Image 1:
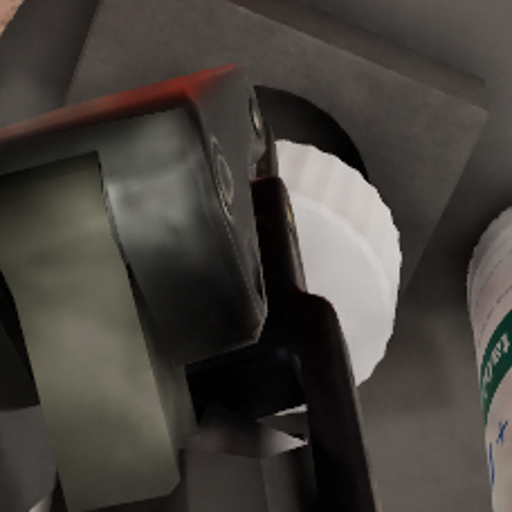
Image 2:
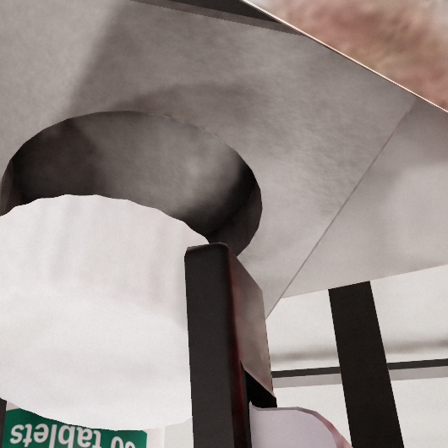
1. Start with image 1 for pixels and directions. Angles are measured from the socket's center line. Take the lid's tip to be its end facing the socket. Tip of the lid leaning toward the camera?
Yes

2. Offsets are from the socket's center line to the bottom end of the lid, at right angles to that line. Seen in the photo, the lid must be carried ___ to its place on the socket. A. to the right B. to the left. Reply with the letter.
B

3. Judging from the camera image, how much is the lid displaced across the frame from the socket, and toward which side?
9 mm toward the right

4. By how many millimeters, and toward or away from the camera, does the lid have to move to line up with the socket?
3 mm toward the camera.
